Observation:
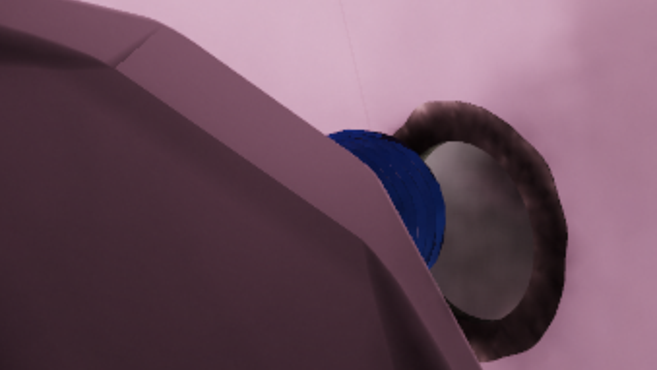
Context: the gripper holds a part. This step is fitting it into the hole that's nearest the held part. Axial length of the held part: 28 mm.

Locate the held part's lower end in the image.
[364, 214]
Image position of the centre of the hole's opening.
[465, 232]
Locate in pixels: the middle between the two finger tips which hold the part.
[109, 245]
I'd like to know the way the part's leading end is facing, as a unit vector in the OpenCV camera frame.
[0.46, -0.12, 0.88]
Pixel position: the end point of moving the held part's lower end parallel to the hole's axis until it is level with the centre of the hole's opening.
[422, 198]
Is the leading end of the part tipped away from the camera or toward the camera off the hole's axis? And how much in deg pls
27 degrees away
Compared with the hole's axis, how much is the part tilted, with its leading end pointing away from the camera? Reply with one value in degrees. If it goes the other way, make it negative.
27
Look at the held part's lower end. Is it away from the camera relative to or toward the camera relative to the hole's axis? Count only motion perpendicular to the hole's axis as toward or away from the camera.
Away
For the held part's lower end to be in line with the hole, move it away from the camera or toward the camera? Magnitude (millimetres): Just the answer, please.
2.2 mm toward
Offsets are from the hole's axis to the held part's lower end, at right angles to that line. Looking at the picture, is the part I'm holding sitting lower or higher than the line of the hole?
higher
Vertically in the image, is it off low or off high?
High
